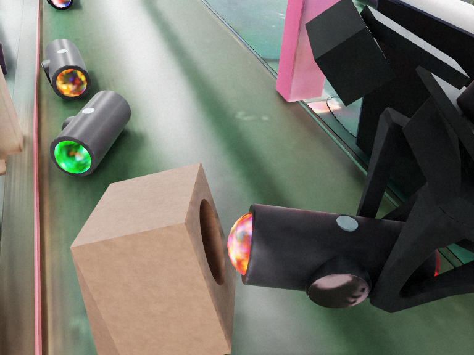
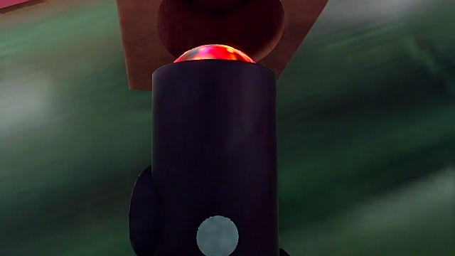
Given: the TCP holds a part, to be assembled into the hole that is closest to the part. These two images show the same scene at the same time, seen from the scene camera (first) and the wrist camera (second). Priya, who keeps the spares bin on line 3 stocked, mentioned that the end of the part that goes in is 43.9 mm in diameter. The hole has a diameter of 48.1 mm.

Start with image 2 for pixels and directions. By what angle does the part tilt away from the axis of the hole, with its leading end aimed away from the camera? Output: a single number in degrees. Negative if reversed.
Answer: -23
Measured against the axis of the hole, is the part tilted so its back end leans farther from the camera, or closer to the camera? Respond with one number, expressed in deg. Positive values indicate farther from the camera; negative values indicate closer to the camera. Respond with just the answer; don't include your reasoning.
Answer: 23
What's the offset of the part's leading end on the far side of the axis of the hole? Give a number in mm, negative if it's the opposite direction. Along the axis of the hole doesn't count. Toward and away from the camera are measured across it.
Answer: -0.6
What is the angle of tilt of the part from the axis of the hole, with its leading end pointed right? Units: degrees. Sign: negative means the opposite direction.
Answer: 2
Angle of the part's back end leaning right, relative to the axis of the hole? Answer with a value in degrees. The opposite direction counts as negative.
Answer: -2
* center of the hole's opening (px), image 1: (212, 241)
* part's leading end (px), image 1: (228, 241)
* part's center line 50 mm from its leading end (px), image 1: (318, 251)
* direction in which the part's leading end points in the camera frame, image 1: [-0.99, -0.12, -0.07]
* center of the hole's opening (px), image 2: (221, 31)
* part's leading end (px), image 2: (214, 48)
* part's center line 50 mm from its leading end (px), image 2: (215, 186)
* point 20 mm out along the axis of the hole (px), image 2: (223, 73)
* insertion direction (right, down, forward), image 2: [-0.05, -0.90, 0.44]
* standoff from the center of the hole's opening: 8.8 mm
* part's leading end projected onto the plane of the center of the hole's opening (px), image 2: (214, 30)
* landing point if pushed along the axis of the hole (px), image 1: (212, 244)
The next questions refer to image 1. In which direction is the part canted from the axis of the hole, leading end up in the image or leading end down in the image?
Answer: up
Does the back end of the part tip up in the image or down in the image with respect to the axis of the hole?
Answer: down
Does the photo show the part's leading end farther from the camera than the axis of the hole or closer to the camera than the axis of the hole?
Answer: closer
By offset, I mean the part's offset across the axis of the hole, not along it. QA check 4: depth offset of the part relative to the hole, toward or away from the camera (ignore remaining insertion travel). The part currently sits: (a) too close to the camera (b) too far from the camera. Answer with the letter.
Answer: a
